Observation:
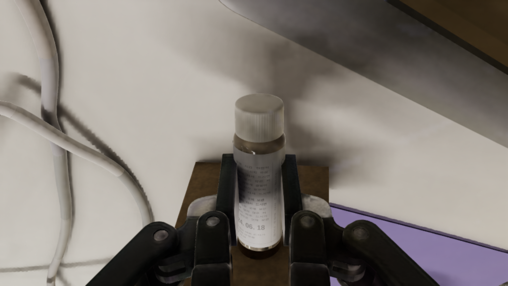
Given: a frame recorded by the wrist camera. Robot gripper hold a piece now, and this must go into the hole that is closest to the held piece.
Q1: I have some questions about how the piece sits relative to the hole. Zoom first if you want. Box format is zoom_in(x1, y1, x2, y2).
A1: zoom_in(150, 16, 420, 286)
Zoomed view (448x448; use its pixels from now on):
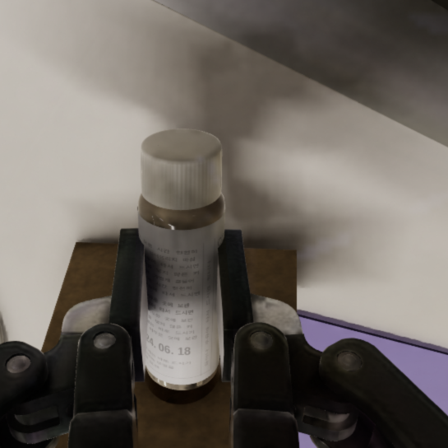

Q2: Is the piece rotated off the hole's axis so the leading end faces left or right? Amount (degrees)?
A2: Left, 7°

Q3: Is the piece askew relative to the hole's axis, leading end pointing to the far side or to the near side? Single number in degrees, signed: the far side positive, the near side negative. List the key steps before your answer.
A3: If it were straight, the piece would be seen about 30° from end-on
It's seen about 45° from end-on
Its rear end leans 45 - 30 = 15° to the far side, so its leading end points to the near side
Final answer: -15

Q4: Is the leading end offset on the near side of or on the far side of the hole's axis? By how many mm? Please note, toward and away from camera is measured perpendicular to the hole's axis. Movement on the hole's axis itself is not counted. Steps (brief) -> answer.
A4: Leading end at [181, 365], hole at [181, 367]
Gap along the axis ≈ 5.0 mm
Pushed straight in, it lands at [183, 372]
Its miss has a component of 5.2 px to the near side
Scale that way ≈ 2.73 px/mm
Offset = 5.2 / 2.73 = 1.9 mm
Final answer: Near side, 1.9 mm
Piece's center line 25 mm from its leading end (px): [181, 304]
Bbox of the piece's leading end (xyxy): [145, 340, 217, 392]
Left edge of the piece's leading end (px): [145, 368]
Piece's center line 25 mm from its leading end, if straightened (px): [173, 321]
